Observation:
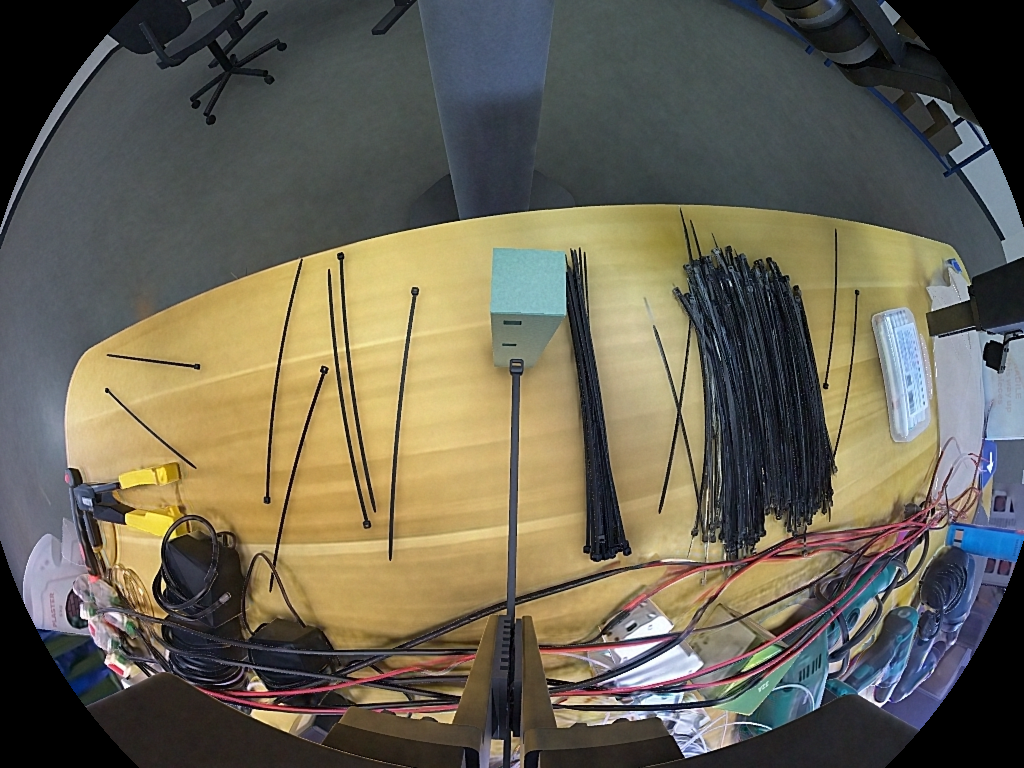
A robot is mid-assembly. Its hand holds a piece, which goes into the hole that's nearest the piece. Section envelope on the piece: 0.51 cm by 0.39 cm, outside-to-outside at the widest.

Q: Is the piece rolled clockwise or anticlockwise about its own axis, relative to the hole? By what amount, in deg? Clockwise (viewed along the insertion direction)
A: Can't tell exactly from this view: probably between 12° clockwise and 22° anticlockwise. I'd look again from closer, or from another side.
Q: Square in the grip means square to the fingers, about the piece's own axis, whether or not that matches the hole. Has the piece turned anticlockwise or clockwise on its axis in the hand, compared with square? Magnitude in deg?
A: Unclear from this view: probably between 7° clockwise and 28° anticlockwise. I'd look again from closer, or from another side.
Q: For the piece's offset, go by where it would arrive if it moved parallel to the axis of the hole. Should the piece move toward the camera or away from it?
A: away
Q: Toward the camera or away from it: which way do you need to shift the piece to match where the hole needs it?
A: Away
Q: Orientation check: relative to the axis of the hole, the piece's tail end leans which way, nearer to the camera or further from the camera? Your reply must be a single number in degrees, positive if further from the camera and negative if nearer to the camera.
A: -12
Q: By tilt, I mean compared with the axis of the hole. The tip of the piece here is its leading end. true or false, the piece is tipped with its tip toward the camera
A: false
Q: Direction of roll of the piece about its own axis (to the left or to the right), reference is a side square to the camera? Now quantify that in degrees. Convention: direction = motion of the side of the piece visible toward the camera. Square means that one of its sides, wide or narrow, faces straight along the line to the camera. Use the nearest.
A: Hard to tell from this view: probably between 3° left and 31° right. I'd look again from closer, or from another side.
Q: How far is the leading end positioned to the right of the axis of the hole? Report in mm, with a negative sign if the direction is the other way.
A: 1.9
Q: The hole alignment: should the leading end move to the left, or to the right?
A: left
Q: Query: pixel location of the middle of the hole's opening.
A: (512, 322)
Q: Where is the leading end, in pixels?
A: (516, 360)
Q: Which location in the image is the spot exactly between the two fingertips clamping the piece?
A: (509, 643)
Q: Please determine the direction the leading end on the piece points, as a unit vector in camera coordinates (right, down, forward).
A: [0.02, -0.95, 0.32]
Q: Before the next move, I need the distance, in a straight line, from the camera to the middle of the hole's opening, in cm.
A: 14.3 cm
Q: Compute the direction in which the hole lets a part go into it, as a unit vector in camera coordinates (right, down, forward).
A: [0.03, -0.99, 0.11]
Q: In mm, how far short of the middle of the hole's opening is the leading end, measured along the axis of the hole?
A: 15.3 mm
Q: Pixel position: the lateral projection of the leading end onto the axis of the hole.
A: (511, 361)
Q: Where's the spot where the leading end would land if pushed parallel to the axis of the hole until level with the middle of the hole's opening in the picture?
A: (517, 320)
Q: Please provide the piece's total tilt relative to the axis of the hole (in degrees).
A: 12
